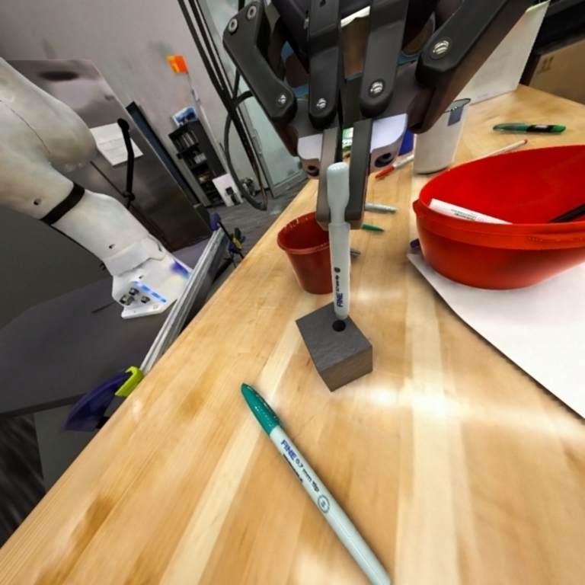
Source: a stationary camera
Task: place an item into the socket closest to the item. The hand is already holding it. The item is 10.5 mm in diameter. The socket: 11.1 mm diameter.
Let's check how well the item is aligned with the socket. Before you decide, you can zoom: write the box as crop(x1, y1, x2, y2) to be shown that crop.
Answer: crop(280, 270, 380, 370)
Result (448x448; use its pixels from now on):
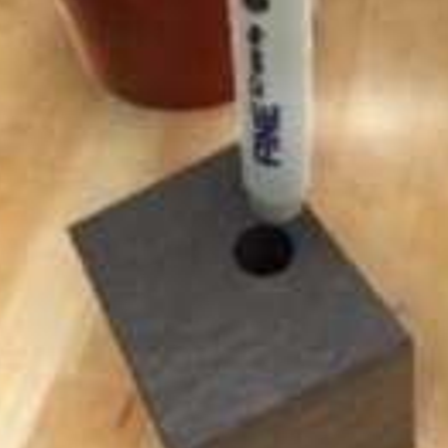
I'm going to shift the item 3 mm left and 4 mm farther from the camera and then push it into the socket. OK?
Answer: No. That move goes the wrong way. Swing the item's tail end 6° left, pivoting on its bottom. Move the item 3 mm left and 4 mm closer to the camera. Then slide it straight in.
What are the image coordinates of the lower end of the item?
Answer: x=277, y=225
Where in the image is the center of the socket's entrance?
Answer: x=263, y=250
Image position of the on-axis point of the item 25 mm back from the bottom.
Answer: x=274, y=140
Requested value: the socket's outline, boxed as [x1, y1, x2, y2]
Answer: [232, 224, 295, 277]
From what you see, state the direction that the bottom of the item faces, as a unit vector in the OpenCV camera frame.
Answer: [0.22, 0.66, 0.72]
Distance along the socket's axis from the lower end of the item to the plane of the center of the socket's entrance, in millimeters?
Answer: 1 mm
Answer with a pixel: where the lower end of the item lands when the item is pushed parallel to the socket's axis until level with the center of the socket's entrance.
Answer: x=278, y=229
